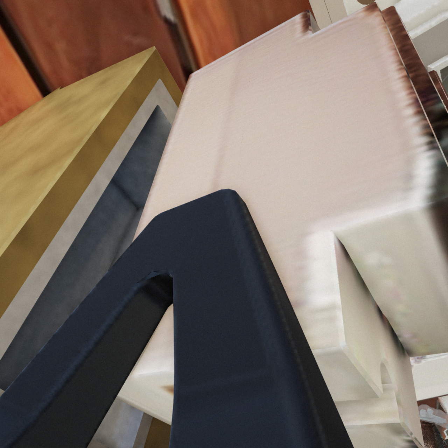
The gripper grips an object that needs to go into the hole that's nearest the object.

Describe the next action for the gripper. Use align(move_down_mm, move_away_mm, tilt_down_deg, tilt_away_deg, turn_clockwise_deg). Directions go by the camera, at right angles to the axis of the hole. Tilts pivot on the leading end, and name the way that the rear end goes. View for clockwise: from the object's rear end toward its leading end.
align(2.8, 1.9, 8, 1, 3)
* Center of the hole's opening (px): (145, 254)
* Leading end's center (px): (207, 231)
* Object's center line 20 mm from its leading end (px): (290, 203)
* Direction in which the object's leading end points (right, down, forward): [-0.83, 0.29, 0.47]
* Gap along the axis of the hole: 19.3 mm
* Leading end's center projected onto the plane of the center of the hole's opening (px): (138, 243)
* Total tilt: 7.9°
